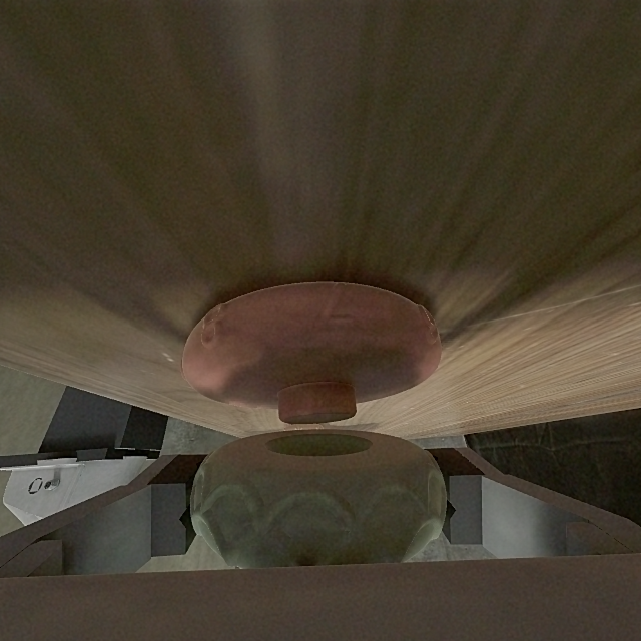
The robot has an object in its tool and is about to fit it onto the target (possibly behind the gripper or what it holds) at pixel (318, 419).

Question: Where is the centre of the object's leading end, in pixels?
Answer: (318, 442)
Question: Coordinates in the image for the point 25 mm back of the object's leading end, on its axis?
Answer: (319, 541)
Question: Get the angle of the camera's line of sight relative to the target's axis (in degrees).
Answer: 83°
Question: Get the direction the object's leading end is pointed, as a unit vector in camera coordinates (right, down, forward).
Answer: [-0.01, -0.96, 0.27]
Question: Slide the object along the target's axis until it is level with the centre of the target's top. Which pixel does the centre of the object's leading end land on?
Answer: (317, 417)
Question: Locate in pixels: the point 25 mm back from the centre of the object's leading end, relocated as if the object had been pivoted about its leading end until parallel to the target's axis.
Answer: (325, 551)
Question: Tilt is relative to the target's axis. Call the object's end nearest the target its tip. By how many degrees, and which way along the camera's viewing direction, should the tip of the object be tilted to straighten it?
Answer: 13° away from the camera
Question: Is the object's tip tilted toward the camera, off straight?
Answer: Yes.
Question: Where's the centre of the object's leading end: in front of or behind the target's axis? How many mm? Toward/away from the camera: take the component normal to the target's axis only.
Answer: Hard to tell from this view: probably between 9 mm in front and 2 mm behind. A closer look or another angle would help.
